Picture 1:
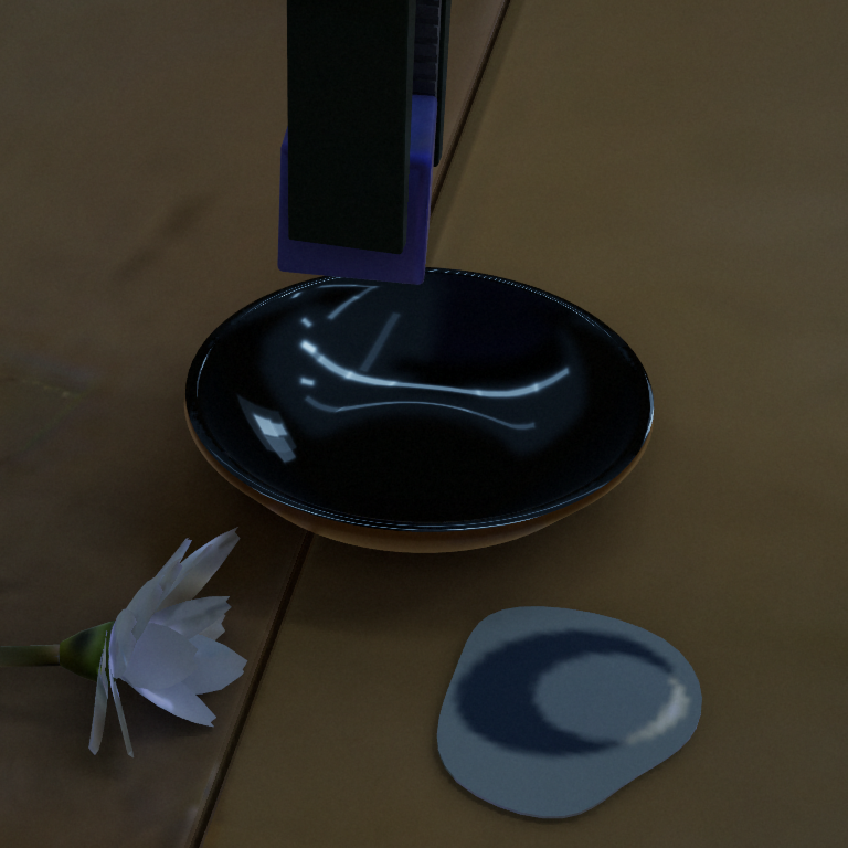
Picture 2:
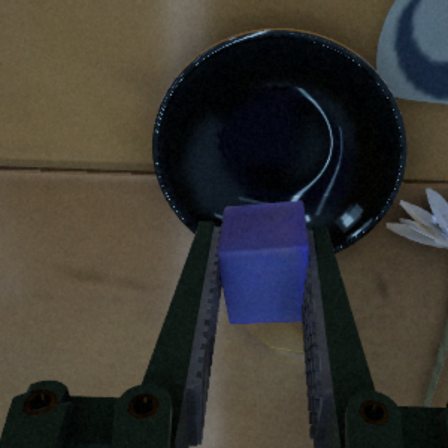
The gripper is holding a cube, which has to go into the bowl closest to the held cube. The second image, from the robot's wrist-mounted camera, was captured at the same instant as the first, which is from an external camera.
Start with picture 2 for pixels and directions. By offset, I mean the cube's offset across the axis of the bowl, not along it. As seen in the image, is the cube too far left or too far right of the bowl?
Too far left
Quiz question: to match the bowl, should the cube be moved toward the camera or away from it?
Toward it
